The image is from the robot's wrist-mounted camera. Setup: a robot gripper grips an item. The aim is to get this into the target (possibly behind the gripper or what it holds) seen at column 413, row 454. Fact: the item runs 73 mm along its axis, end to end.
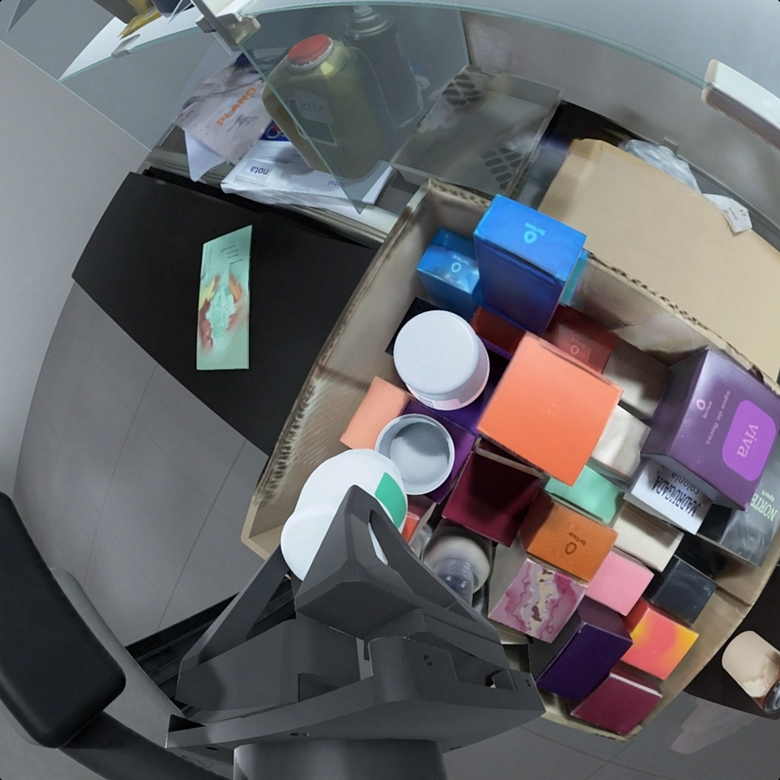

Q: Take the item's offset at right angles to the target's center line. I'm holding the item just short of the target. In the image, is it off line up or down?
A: down
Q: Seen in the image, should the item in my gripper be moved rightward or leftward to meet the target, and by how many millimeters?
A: Rightward, 21.5 mm
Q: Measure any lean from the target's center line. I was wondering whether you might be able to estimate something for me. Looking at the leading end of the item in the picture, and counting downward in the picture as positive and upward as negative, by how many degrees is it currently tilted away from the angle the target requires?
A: -18°
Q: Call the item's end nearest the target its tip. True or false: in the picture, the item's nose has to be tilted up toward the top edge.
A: False
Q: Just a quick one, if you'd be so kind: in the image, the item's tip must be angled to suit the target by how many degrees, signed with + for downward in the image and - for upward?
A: +18°
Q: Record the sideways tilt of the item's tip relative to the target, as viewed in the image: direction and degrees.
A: Left, 7°
